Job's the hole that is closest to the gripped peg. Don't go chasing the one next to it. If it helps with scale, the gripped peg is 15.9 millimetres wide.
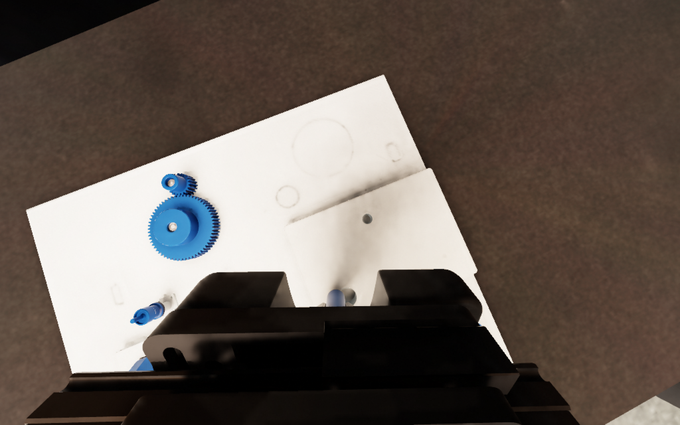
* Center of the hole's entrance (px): (347,297)
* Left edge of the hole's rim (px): (337,297)
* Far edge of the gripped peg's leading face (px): (336,307)
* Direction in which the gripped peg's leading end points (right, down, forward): [-0.02, 0.07, 1.00]
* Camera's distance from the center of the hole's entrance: 19.5 cm
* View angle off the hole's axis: 18 degrees
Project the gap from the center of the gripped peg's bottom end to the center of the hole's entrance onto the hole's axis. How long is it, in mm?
Hard to tell from this far: roughly 0 to 16 mm. A closer look would help.
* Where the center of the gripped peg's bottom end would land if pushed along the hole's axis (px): (335,297)
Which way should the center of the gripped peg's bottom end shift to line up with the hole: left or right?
Right
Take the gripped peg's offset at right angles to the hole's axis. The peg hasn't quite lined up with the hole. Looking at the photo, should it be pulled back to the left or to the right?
It should be pulled back to the right.
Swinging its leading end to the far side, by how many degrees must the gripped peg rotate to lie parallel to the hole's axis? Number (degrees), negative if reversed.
1
